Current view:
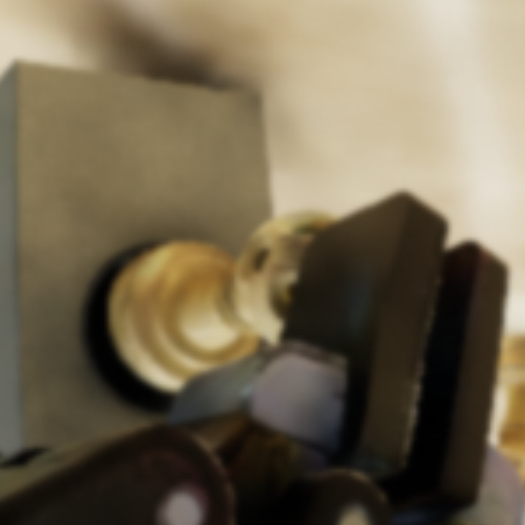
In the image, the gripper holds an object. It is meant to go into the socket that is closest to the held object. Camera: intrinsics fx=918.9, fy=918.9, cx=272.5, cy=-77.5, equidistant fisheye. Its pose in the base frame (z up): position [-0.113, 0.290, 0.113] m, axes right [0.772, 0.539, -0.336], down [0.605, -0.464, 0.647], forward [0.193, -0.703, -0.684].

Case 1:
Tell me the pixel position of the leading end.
[177, 319]
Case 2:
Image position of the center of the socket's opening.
[166, 331]
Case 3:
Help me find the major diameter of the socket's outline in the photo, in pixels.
167 px
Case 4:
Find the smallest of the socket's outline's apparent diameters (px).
150 px
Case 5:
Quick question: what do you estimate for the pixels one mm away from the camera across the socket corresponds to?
4.6
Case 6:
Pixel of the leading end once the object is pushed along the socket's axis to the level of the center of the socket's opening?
[171, 320]
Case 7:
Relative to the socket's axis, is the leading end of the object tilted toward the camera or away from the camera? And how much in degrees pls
toward, 1°
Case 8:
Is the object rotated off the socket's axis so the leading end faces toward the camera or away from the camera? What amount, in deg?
toward, 1°
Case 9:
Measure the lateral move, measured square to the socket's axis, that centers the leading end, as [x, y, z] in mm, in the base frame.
[-0.1, 0.0, 2.4]
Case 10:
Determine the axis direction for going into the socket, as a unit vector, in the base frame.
[0.00, -1.00, 0.00]
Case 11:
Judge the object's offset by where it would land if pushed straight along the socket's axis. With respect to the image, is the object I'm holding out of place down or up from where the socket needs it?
up
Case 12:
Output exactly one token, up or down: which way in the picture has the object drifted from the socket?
up
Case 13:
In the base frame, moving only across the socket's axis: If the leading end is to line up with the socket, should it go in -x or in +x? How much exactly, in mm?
0 mm
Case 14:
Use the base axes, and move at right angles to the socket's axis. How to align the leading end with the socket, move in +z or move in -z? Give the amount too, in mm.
+z, 2 mm
